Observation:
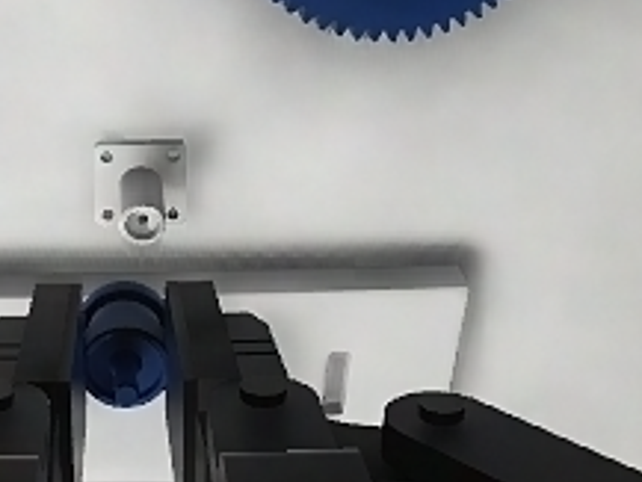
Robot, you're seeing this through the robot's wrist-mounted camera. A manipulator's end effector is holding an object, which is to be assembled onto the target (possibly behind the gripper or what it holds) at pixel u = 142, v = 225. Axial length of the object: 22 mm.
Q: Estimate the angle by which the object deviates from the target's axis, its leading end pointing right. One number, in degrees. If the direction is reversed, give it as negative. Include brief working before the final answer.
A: Leading end at (124, 321)
20 mm back along its center line: (125, 386)
If it were straight, that would be at (126, 404)
The difference has a component of 0.0 px left
At about 7.17 px/mm, that's 0.0 / 7.17 = 0.0 mm
Its back end leans asin(0.0 / 20) = 0° that way
So: 0

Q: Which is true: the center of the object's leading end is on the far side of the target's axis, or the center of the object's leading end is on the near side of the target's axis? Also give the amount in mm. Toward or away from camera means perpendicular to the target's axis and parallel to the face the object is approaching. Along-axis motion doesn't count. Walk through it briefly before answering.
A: Leading end at (124, 321), target at (142, 225)
Gap along the axis ≈ 28.0 mm
Pushed straight on, it lands at (121, 229)
Its miss has a component of 3.5 px to the far side
Scale that way ≈ 4.86 px/mm
Offset = 3.5 / 4.86 = 0.7 mm
So: 0.7 mm to the far side

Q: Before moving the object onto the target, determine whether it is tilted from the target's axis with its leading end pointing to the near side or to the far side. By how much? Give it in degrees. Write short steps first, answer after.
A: If it were straight, the object would be seen about 36° from end-on
It's seen about 27° from end-on
Its back end leans 36 - 27 = 9° to the near side, so its leading end points to the far side
So: 9° to the far side

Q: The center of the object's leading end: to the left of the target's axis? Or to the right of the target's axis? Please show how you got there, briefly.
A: Leading end at (124, 321), target at (142, 225)
Gap along the axis ≈ 28.0 mm
Pushed straight on, it lands at (121, 229)
Its miss has a component of 21.4 px left
Scale that way ≈ 5.65 px/mm
Offset = 21.4 / 5.65 = 3.8 mm
So: left

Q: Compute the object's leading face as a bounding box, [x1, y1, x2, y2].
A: [77, 279, 170, 362]

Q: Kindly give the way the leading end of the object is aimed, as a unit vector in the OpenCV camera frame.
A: [-0.02, -0.35, 0.94]

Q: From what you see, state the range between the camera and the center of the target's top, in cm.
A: 19.2 cm
